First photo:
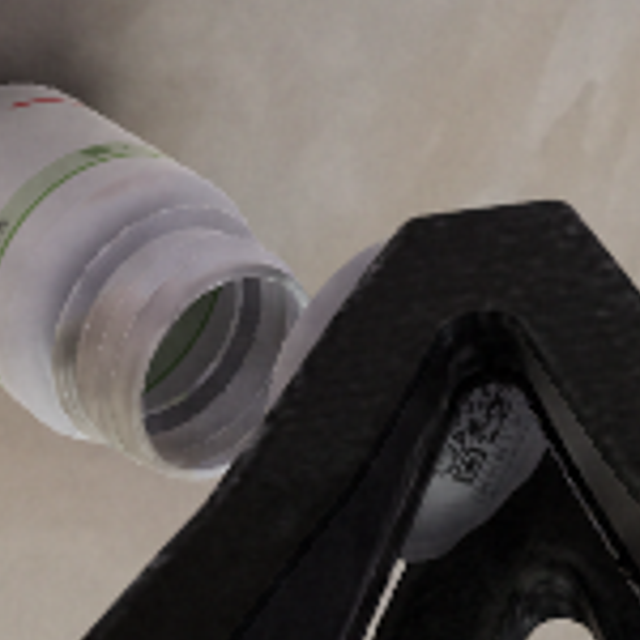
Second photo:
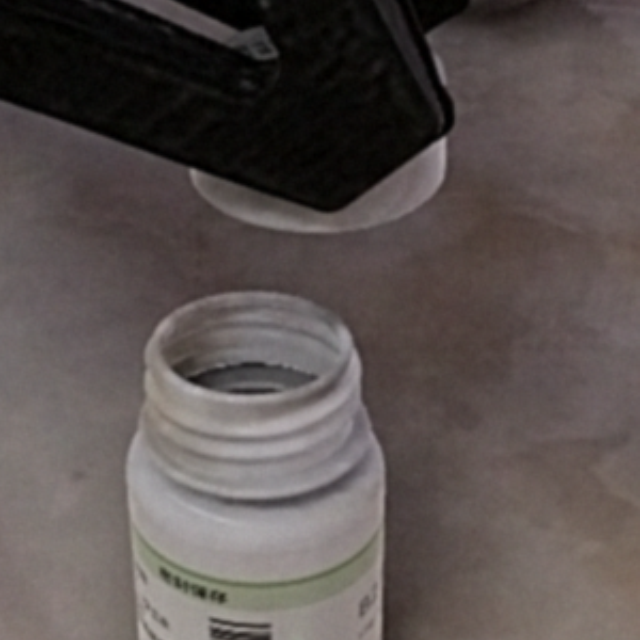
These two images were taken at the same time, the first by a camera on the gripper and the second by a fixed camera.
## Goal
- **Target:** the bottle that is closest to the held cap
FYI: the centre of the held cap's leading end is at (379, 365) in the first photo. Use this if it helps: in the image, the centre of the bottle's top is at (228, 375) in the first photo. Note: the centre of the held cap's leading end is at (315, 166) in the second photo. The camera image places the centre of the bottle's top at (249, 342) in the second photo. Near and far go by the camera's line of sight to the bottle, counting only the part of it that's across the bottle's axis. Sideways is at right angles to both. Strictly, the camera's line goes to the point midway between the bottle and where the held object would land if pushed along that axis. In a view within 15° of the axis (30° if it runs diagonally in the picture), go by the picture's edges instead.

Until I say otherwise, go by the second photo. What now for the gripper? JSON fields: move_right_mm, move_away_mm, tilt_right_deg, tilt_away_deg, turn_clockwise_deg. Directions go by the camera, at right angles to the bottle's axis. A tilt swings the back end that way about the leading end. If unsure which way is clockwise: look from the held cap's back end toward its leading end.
{"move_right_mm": -7.3, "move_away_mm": -5.5, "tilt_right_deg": -1, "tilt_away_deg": 4, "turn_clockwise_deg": 0}

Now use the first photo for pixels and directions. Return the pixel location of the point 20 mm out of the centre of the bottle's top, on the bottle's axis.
(357, 470)

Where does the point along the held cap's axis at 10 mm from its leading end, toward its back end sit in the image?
(457, 418)

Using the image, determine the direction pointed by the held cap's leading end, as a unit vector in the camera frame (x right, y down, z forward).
[-0.67, -0.26, 0.70]

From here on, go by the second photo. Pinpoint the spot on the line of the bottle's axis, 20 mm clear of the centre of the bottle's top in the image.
(244, 180)

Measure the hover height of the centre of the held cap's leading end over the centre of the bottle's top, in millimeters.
18.6 mm

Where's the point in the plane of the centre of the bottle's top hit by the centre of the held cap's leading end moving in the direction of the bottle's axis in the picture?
(315, 315)

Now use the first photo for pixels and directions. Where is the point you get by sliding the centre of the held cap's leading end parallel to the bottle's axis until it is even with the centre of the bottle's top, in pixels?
(257, 285)

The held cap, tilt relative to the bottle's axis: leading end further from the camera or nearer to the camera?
Nearer

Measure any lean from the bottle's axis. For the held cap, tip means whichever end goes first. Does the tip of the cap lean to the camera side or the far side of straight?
It leans to the camera side, by 3.8°.
